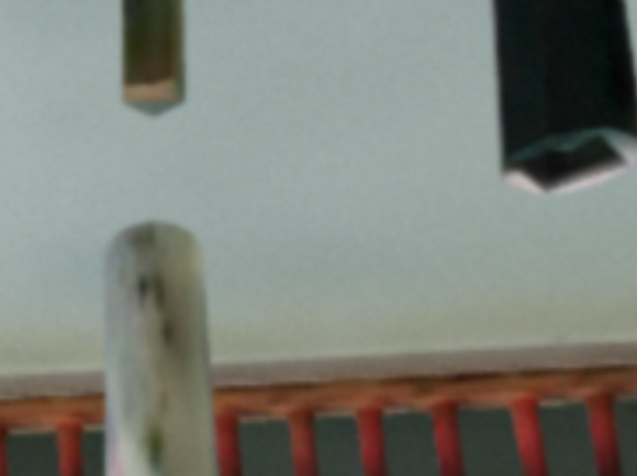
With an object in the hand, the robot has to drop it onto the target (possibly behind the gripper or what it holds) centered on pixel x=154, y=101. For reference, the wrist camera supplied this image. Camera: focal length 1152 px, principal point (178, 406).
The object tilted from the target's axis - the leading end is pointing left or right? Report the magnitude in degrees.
0.1° right

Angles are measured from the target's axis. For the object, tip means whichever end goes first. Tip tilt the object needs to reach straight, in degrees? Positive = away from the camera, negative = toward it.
-19.7°

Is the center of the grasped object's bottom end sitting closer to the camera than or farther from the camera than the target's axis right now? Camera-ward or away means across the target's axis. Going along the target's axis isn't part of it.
Farther

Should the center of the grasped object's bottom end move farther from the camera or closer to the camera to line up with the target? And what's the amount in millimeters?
3.1 mm closer
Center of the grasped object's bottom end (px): (153, 256)
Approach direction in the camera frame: [-0.04, -0.96, 0.26]
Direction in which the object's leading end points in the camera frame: [-0.04, -0.82, 0.57]
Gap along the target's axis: 20.0 mm
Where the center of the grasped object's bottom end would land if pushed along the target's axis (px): (147, 113)
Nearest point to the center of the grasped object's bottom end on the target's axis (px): (160, 246)
